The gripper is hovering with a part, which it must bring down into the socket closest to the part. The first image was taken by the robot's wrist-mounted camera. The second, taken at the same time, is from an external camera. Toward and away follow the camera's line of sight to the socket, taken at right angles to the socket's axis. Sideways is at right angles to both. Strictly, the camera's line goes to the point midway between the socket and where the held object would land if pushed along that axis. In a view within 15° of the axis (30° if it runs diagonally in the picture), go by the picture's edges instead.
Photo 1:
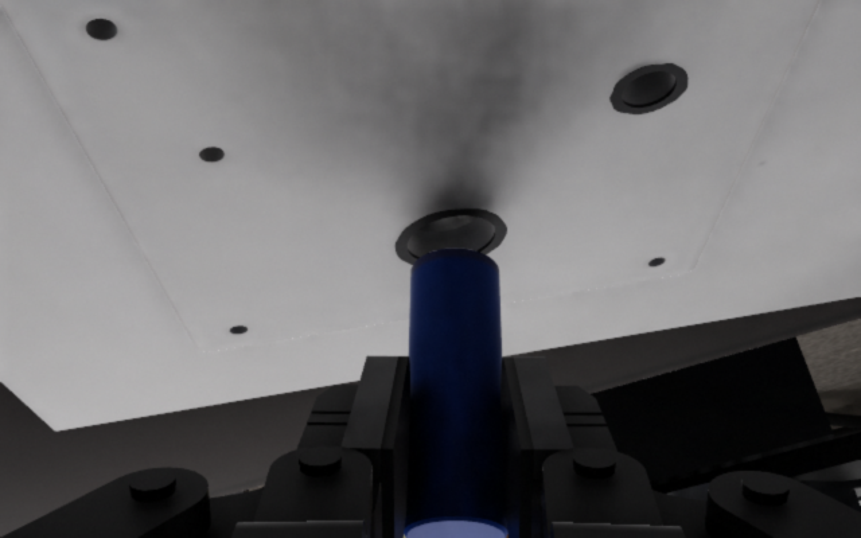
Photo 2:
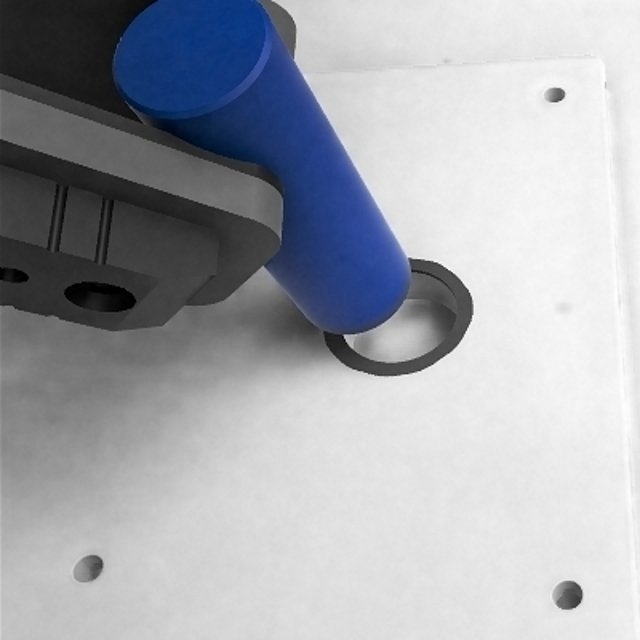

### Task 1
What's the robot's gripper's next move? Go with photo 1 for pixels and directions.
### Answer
Swing the part's back end 10° right and 5° away from the camera, pivoting on its leading end. Shift the part 0.6 mm right and 4.2 mm away from the camera. Then guide it straight in.
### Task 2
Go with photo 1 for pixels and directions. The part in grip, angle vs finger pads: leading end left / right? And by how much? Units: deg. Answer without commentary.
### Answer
0°
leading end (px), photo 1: (455, 270)
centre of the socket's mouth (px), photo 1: (451, 240)
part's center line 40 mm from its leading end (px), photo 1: (455, 481)
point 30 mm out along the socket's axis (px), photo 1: (482, 384)
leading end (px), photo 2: (355, 283)
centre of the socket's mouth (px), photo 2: (399, 314)
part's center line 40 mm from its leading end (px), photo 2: (230, 104)
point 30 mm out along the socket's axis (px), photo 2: (348, 167)
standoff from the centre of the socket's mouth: 8.9 mm
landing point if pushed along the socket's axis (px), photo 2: (370, 321)
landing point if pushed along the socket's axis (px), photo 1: (446, 229)
